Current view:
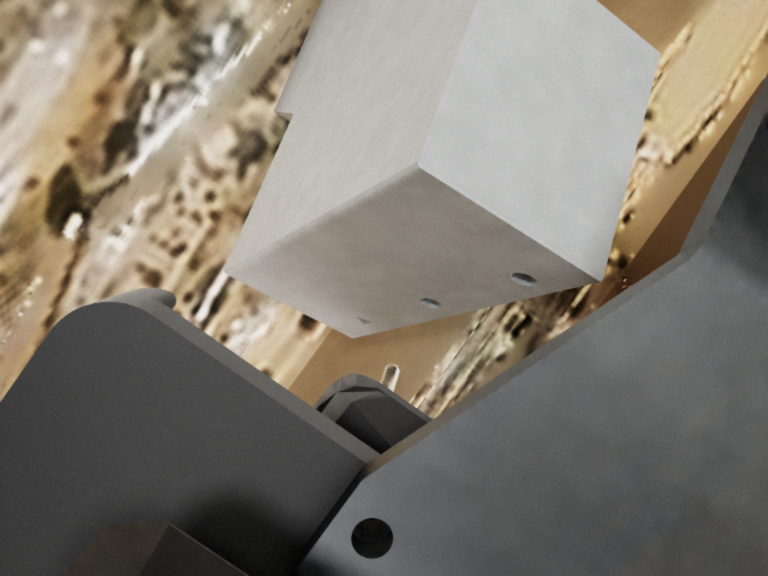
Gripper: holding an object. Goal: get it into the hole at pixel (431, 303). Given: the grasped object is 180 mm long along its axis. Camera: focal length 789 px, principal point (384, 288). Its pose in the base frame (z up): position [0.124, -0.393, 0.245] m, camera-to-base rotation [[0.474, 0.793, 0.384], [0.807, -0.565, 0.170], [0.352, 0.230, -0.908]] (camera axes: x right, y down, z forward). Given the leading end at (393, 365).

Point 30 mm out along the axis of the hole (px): (388, 431)
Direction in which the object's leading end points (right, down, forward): [0.29, -0.85, 0.44]
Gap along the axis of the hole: 11.5 mm
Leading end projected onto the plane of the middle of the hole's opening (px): (408, 321)
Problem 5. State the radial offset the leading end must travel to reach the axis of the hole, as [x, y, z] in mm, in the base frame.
[-7.8, 3.6, 15.2]
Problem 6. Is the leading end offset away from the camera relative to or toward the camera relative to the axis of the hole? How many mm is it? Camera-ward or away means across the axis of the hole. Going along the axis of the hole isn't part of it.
Away, 17.1 mm
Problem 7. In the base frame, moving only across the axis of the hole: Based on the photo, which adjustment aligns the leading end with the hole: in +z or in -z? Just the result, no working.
+z
